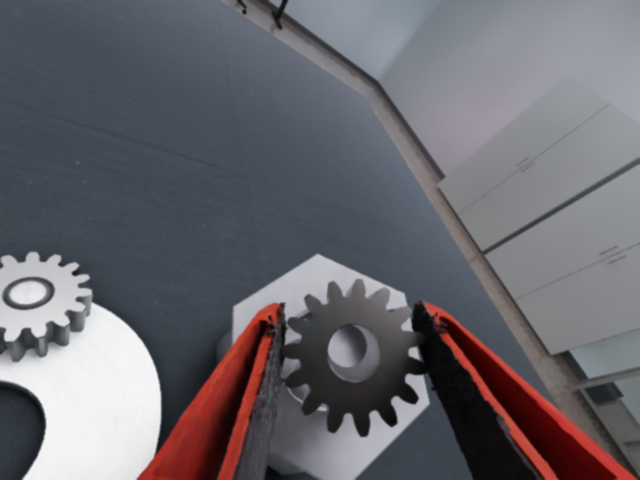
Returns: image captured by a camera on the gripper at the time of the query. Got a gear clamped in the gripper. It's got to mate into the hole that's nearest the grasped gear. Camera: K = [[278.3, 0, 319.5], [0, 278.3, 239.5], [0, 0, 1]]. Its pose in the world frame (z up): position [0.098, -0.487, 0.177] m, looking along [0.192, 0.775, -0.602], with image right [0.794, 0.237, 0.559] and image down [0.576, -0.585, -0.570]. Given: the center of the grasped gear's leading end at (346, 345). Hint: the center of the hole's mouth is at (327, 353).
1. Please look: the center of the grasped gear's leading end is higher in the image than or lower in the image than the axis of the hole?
Higher
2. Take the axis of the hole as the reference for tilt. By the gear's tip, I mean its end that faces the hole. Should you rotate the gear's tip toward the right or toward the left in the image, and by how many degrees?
Toward the left, 6°
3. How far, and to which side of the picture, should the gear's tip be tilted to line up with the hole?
6° to the left
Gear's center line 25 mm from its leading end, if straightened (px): (362, 337)
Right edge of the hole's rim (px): (376, 353)
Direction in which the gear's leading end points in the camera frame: [0.01, 0.28, 0.96]
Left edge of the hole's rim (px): (277, 353)
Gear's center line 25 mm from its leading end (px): (353, 352)
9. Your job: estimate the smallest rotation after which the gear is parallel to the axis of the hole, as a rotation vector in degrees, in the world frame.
[-10, 3, -3]
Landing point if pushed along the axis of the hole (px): (336, 349)
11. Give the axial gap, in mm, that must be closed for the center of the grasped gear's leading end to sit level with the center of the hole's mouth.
Unclear when looking along the axis: probably 22 to 37 mm. A look from the side would help.
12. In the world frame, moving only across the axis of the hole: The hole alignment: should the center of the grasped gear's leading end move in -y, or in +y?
-y
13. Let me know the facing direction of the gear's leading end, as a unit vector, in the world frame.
[0.36, 0.58, -0.73]
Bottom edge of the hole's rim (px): (328, 411)
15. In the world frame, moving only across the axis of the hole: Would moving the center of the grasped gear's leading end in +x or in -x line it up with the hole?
-x
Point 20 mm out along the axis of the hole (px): (334, 350)
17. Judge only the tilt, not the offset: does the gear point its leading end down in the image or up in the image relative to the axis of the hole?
Up
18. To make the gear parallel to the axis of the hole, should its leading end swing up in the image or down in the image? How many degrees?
Down, 9°
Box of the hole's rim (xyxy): [277, 304, 376, 411]
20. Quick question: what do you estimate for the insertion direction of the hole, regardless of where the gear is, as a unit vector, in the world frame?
[0.34, 0.42, -0.84]
